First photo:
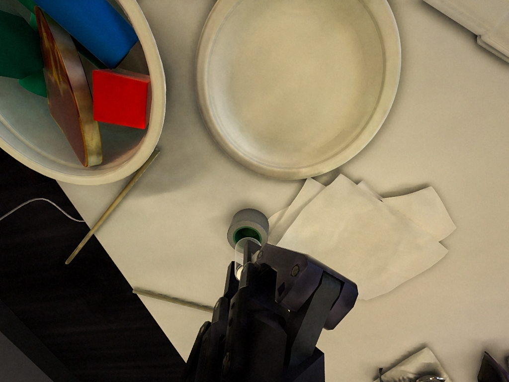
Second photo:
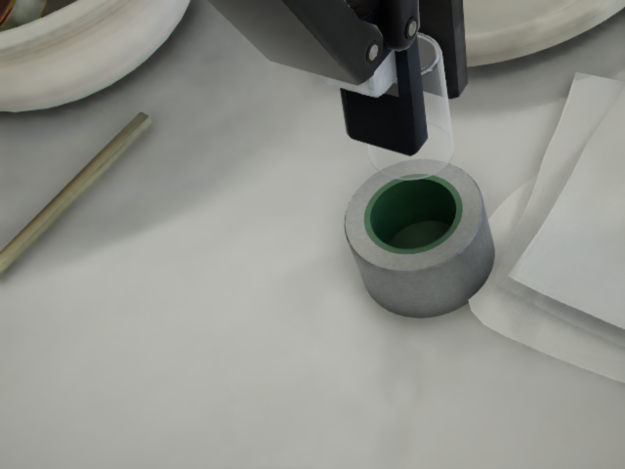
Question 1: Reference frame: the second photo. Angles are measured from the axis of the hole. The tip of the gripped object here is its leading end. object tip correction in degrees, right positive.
8

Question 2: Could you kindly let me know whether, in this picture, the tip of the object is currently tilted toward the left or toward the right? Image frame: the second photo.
The tip is tilted toward the left.

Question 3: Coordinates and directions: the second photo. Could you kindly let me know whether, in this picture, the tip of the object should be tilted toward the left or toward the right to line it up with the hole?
The tip should be tilted toward the right.

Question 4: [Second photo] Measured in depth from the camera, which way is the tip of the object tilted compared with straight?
Toward the camera

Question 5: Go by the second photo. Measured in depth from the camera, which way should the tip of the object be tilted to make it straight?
Away from the camera

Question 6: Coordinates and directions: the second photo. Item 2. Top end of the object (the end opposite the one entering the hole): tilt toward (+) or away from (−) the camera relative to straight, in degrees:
-7°

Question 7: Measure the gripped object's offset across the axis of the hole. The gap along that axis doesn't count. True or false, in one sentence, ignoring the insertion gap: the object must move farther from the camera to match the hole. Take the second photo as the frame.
False, it must not move farther from the camera.

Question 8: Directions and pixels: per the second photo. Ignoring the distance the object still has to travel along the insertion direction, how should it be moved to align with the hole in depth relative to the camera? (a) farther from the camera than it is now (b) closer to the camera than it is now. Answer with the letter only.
b

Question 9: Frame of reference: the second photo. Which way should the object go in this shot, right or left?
It should go left.
